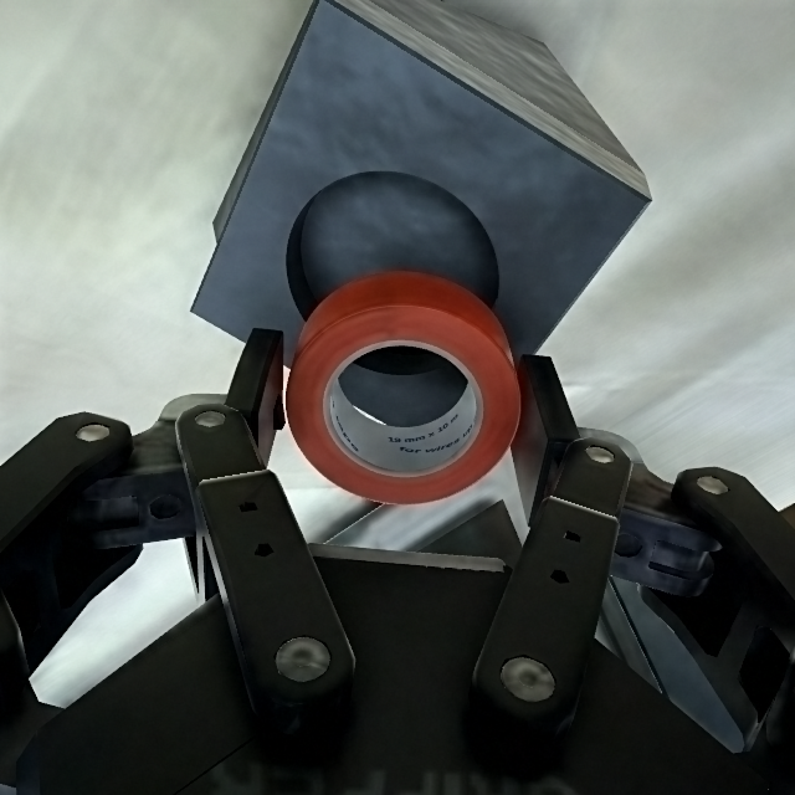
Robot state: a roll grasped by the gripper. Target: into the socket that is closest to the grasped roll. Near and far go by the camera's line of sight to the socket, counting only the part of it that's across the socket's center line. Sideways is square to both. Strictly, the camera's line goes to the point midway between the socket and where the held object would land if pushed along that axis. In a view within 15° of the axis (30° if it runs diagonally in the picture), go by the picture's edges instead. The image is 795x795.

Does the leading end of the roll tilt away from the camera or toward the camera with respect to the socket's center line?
Away
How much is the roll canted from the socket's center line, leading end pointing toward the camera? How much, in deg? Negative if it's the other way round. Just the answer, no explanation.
-6
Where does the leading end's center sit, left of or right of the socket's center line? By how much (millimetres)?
Right, 13 mm
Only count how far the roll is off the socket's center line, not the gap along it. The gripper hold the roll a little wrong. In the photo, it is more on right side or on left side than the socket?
Right side
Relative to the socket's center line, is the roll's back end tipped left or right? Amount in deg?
Right, 10°
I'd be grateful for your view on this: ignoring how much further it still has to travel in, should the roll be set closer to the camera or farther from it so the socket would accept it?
closer
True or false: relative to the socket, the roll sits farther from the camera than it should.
True
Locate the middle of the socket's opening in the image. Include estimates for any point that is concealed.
[389, 279]
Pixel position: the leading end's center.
[403, 370]
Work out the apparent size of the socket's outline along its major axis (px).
219 px
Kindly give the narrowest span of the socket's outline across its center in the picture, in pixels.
196 px
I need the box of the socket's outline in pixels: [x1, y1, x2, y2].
[286, 171, 498, 374]
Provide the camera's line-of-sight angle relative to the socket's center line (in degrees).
25°
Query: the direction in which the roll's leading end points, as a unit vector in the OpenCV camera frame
[0.01, -0.50, 0.87]
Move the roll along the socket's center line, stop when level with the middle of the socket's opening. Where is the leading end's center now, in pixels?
[412, 347]
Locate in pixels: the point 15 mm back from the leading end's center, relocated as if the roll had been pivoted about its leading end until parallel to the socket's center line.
[389, 400]
